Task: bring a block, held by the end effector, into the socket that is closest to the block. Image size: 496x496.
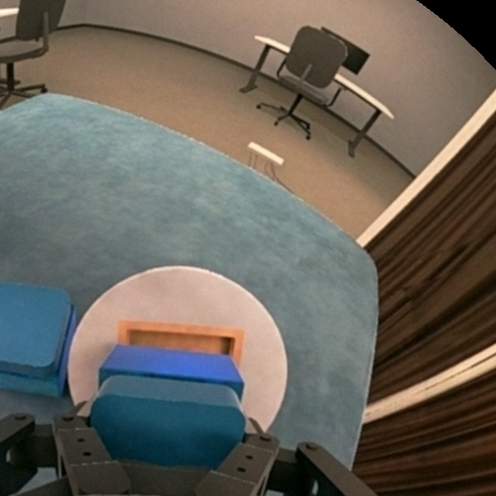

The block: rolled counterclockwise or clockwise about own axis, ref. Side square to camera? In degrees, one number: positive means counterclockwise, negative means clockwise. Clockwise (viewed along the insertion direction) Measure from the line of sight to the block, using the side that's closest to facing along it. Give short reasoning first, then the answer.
Across its leading end, its midline runs from (113, 397) to (222, 408)
Square to the camera, that would run from (113, 398) to (223, 406)
So it's rolled about 1° clockwise
Final answer: -1

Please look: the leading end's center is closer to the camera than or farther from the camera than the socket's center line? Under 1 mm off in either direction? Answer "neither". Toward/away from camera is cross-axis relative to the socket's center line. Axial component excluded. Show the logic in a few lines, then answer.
Leading end at (168, 402), socket at (177, 383)
Gap along the axis ≈ 18.4 mm
Pushed straight in, it lands at (169, 389)
Its miss has a component of 6.6 px farther from the camera
Scale that way ≈ 1.51 px/mm
Offset = 6.6 / 1.51 = 4.4 mm
Final answer: farther

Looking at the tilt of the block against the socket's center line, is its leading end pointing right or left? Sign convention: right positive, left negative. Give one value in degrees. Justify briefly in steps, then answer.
Leading end at (168, 402)
50 mm back along its center line: (163, 454)
If it were straight, that would be at (162, 455)
The difference has a component of 1.1 px right
At about 2.39 px/mm, that's 1.1 / 2.39 = 0.5 mm
Its tail end leans asin(0.5 / 50) = 1° that way, so its leading end points left
Final answer: -1
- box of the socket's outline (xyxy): [124, 328, 235, 431]
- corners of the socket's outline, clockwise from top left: (126, 328), (235, 337), (221, 431), (124, 424)
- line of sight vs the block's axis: 26°
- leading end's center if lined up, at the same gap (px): (176, 396)
